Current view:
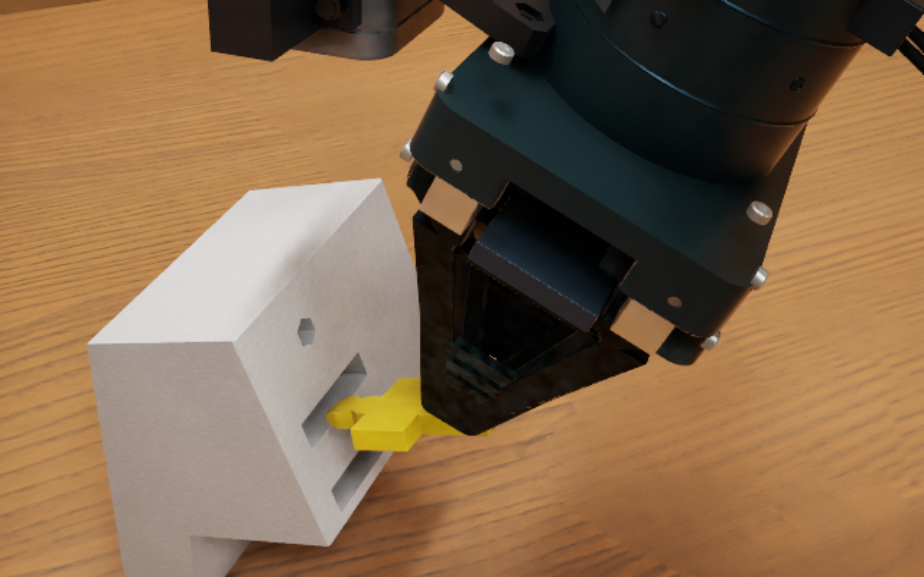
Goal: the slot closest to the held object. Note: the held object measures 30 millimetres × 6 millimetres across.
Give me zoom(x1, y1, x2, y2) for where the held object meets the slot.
zoom(260, 240, 470, 450)
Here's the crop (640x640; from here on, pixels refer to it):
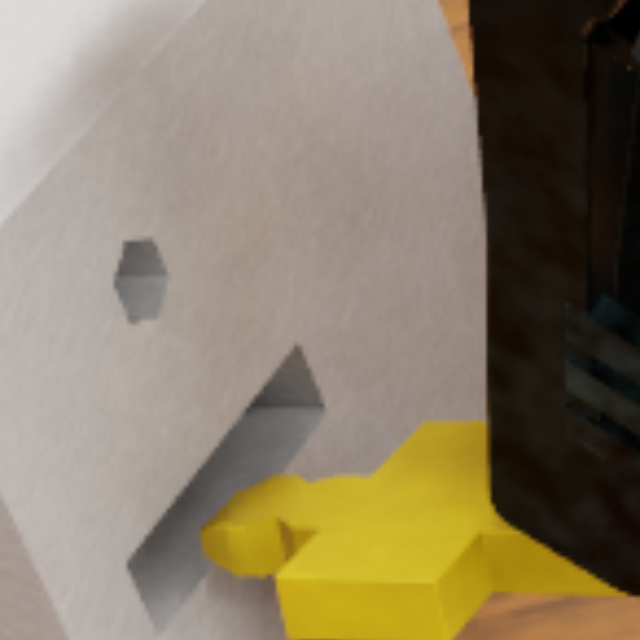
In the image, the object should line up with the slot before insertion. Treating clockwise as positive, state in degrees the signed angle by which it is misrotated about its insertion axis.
+12°
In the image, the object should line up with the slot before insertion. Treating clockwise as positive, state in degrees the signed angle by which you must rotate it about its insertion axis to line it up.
-12°
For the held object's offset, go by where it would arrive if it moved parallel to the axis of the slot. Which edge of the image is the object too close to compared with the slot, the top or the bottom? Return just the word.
bottom
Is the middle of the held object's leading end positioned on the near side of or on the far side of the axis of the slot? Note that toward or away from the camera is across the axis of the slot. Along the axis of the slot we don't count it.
Near side
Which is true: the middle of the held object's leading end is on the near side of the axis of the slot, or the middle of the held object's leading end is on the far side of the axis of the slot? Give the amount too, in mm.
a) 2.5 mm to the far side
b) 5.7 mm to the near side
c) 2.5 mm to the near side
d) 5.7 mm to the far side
b
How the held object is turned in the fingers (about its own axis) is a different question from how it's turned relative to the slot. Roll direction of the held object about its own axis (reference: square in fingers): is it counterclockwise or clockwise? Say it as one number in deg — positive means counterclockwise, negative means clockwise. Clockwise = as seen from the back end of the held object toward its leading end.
-7
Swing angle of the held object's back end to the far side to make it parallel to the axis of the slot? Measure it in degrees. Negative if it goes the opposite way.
-6
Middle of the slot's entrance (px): [230, 485]
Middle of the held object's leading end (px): [220, 524]
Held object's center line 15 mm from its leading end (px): [375, 527]
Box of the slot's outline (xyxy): [125, 341, 328, 637]
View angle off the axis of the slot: 55°
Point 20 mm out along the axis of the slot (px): [422, 486]
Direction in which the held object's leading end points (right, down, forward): [-0.92, 0.02, 0.40]
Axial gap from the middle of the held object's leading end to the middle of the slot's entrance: 3.1 mm
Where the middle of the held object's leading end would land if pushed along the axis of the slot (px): [191, 524]
